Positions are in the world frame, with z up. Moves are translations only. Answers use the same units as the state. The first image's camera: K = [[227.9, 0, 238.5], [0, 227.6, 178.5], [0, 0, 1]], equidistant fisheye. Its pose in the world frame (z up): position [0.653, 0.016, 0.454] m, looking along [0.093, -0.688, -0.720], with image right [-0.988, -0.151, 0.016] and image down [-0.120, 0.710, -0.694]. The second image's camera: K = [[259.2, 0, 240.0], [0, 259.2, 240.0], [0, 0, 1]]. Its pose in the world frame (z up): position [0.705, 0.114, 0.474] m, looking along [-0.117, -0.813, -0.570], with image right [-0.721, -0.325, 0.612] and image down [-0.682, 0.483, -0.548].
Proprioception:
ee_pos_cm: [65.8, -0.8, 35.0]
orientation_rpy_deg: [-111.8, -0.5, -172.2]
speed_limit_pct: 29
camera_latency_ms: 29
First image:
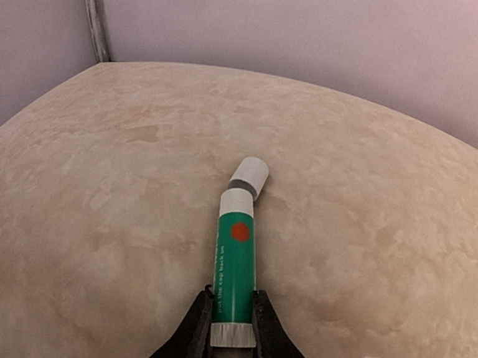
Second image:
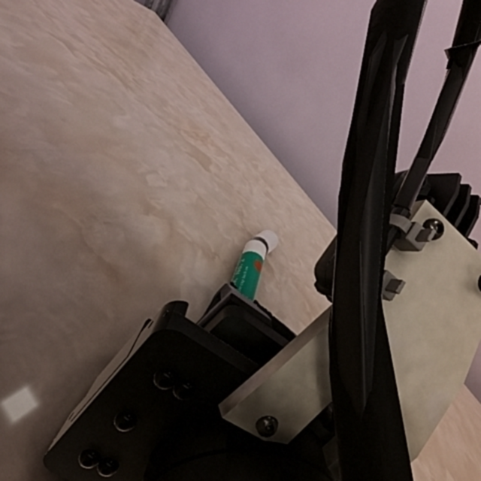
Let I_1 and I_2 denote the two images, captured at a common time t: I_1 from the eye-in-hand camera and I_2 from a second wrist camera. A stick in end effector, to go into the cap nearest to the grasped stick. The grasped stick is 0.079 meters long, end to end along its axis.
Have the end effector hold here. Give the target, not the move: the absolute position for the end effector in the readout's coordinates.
[65.8, -0.8, 35.0]
